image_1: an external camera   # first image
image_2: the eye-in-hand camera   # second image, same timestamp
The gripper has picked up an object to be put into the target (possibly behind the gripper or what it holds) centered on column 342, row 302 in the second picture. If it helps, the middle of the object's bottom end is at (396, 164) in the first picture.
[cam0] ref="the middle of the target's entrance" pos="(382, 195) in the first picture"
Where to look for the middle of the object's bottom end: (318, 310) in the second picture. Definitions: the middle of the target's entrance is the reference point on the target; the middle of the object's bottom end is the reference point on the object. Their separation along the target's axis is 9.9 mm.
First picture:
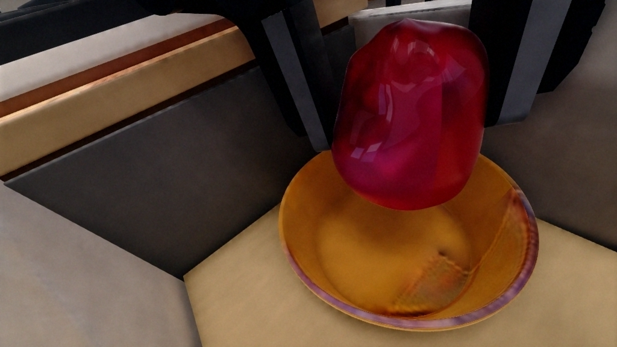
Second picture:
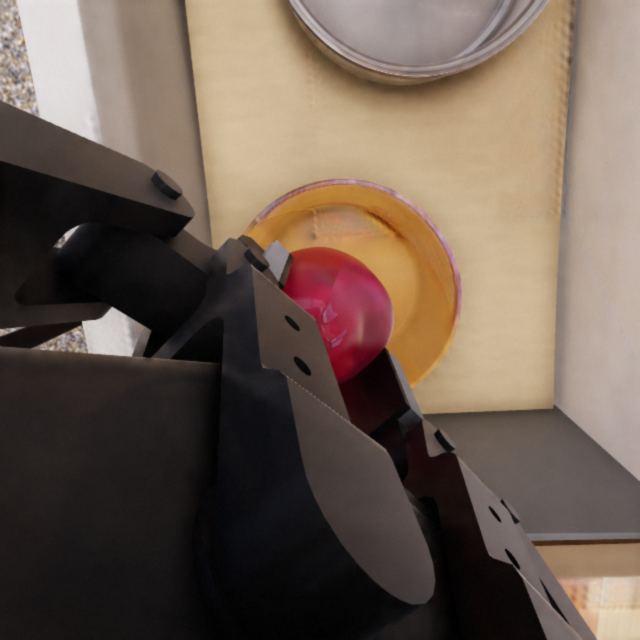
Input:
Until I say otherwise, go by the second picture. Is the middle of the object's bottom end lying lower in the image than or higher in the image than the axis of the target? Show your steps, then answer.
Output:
Leading end at (318, 310), target at (342, 302)
Gap along the axis ≈ 9.9 mm
Pushed straight in, it lands at (319, 304)
Its miss has a component of 1.9 px toward the bottom of the picture
Scale that way ≈ 2.8 px/mm
Offset = 1.9 / 2.8 = 0.7 mm
=> lower
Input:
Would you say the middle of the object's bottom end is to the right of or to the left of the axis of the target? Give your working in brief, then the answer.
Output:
Leading end at (318, 310), target at (342, 302)
Gap along the axis ≈ 9.9 mm
Pushed straight in, it lands at (319, 304)
Its miss has a component of 23.0 px to the left
Scale that way ≈ 2.87 px/mm
Offset = 23.0 / 2.87 = 8.0 mm
=> left
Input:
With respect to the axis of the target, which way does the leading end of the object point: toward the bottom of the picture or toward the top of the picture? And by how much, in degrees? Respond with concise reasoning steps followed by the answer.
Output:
Leading end at (318, 310)
10 mm back along its center line: (313, 318)
If it were straight, that would be at (316, 318)
The difference has a component of 0.1 px toward the bottom of the picture
At about 3.17 px/mm, that's 0.1 / 3.17 = 0.0 mm
Its tail end leans asin(0.0 / 10) = 0° that way
=> 0 deg
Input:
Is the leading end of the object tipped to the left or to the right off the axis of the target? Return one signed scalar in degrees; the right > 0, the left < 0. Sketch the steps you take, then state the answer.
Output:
Leading end at (318, 310)
10 mm back along its center line: (313, 318)
If it were straight, that would be at (316, 318)
The difference has a component of 2.8 px to the left
At about 3.26 px/mm, that's 2.8 / 3.26 = 0.9 mm
Its tail end leans asin(0.9 / 10) = 5° that way, so its leading end points to the right
=> 5
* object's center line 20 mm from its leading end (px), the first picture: (402, 111)
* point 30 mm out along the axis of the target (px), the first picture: (380, 127)
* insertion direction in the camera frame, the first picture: [0.26, 0.71, 0.66]
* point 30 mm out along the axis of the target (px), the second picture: (343, 324)
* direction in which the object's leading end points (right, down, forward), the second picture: [0.13, -0.25, 0.96]
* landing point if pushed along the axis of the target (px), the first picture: (395, 183)
